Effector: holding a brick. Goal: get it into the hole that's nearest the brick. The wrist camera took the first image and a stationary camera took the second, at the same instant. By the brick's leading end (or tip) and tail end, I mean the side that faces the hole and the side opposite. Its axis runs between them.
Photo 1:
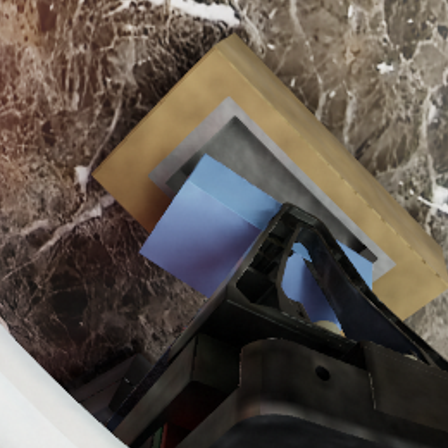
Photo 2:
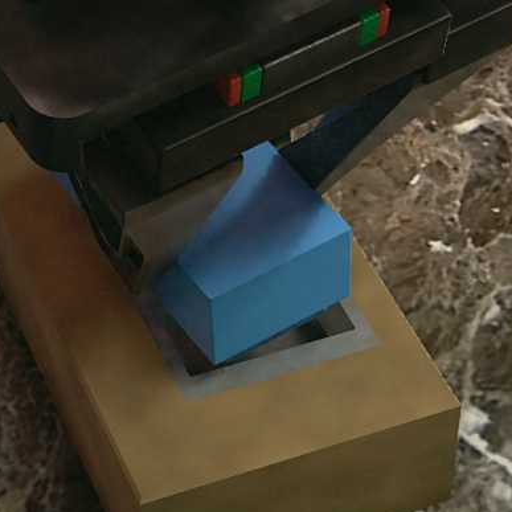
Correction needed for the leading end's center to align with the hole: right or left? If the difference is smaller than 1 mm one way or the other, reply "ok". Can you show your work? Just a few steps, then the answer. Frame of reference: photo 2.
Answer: Leading end at (196, 247), hole at (211, 242)
Gap along the axis ≈ 1.8 mm
Pushed straight in, it lands at (196, 253)
Its miss has a component of 14.8 px left
Scale that way ≈ 4.99 px/mm
Offset = 14.8 / 4.99 = 3.0 mm
=> Right
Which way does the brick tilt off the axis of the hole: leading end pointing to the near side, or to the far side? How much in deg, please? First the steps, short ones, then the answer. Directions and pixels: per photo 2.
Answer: If it were straight, the brick would be seen about 47° from end-on
It's seen about 43° from end-on
Its tail end leans 47 - 43 = 4° to the near side, so its leading end points to the far side
=> Far side, 4 degrees
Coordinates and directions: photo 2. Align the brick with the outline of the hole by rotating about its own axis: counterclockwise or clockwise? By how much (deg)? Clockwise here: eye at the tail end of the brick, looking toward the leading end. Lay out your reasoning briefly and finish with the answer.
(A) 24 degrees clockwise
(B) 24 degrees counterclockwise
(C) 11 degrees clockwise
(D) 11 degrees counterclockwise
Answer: Across its leading end, its midline runs from (139, 275) to (252, 219)
Matched to the hole, that would run from (133, 266) to (257, 227)
So it's rolled about 11° counterclockwise
=> C
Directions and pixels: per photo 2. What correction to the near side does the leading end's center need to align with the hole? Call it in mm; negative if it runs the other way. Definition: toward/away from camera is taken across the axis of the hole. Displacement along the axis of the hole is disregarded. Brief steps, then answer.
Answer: Photo 2: leading end at (196, 247), hole at (211, 242)
Photo 1: leading end at (266, 235), hole at (271, 222)
Let g be the gap along the axis, d the offset away from photo 2's camera, and s the offset to the right in photo 2
s ≈ -3.0 mm
In photo 2 it looks -1.0 mm out along the axis: 0.73 g + 0.69 d = -1.0
In photo 1 it looks 4.7 mm out along the axis: 0.47 g - 0.66 d - 0.59 s = 4.7
Solving: g = 1.7 mm, d = -3.2 mm
=> -3.2
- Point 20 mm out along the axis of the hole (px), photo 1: (260, 251)
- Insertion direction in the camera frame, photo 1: [0.07, -0.26, 0.96]
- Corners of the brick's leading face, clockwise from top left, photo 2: (65, 187), (175, 136), (334, 309), (219, 369)
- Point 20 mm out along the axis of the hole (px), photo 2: (210, 167)
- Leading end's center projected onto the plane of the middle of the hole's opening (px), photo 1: (267, 233)
